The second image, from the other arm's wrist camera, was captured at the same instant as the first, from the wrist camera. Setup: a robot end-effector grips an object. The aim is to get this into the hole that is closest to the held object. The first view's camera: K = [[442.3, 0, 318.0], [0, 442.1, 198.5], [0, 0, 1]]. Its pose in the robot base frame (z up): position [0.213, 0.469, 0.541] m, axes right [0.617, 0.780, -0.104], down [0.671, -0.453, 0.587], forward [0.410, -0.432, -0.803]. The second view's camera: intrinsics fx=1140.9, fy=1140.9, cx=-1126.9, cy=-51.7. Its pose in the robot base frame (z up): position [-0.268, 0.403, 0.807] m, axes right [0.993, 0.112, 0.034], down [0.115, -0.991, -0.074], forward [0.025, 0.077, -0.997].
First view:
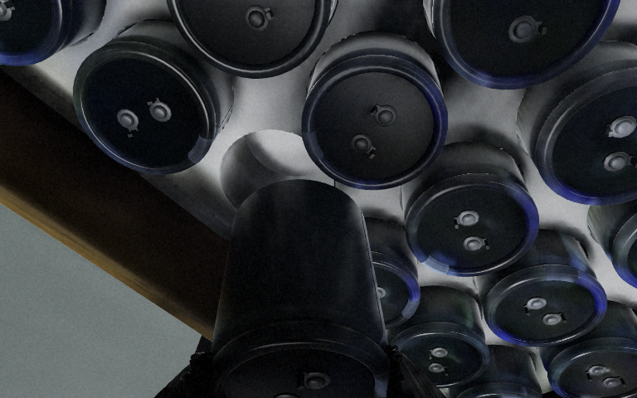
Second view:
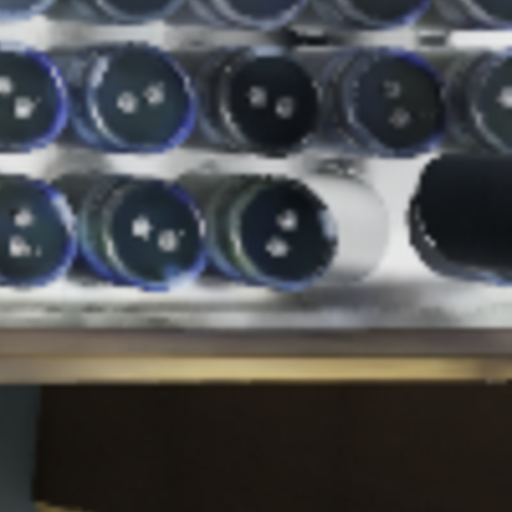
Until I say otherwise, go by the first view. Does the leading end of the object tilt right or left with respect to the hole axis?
Left
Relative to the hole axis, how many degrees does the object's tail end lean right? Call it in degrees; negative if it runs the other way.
8
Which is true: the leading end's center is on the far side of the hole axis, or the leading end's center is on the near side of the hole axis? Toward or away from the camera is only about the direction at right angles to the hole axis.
Near side
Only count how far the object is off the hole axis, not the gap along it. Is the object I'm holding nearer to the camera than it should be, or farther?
It's nearer than it should be.
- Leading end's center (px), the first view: (299, 230)
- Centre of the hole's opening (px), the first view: (276, 182)
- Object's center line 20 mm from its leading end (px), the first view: (299, 282)
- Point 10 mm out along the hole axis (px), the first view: (271, 199)
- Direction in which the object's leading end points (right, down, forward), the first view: [-0.04, -0.61, 0.79]
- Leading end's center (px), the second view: (459, 210)
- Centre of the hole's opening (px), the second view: (336, 225)
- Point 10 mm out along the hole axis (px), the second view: (374, 230)
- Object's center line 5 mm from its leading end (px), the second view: (482, 211)
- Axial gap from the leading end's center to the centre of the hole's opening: 26.3 mm
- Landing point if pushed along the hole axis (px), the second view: (352, 198)
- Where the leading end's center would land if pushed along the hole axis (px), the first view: (310, 180)
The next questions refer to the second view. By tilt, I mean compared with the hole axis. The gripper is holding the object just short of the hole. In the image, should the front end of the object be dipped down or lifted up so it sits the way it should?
up
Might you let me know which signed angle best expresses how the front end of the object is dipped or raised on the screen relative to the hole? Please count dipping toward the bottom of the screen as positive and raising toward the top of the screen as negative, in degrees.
+6°
